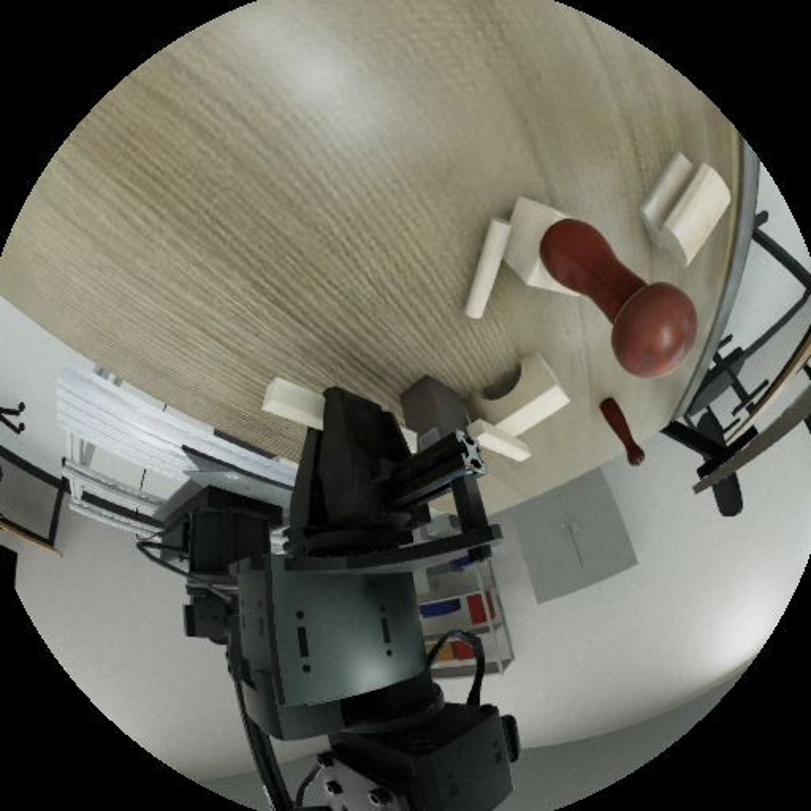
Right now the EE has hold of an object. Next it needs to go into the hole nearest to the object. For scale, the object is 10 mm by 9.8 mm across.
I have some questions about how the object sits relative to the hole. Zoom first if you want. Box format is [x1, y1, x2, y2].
[360, 350, 520, 510]
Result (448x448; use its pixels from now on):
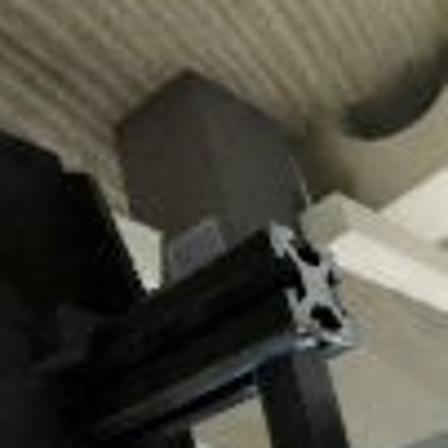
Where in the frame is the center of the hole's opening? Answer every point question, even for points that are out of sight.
(197, 260)
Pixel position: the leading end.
(140, 265)
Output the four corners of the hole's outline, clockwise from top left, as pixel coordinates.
(169, 248), (212, 220), (226, 273), (181, 300)
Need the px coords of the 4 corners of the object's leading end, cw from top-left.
(121, 244), (162, 230), (161, 287), (119, 298)
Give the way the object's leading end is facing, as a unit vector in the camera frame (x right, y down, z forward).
[0.71, 0.33, 0.62]
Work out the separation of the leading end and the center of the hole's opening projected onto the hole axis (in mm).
15.7 mm
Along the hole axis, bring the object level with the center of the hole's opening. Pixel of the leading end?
(201, 284)
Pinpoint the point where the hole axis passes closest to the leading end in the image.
(137, 239)
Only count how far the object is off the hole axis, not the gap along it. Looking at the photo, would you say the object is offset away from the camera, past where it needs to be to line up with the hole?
No
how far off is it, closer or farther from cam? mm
closer, 2.9 mm
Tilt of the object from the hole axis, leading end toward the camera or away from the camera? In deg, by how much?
Unclear from this view: probably between 18° toward and 11° away. I'd look again from closer, or from another side.
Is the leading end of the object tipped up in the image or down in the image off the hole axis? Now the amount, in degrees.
Can't tell exactly from this view: somewhere between 18° up and 10° down. I'd look again from closer, or from another side.
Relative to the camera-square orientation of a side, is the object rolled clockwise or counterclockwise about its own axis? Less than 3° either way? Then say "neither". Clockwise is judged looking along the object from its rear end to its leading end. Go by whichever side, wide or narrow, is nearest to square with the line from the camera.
Counterclockwise
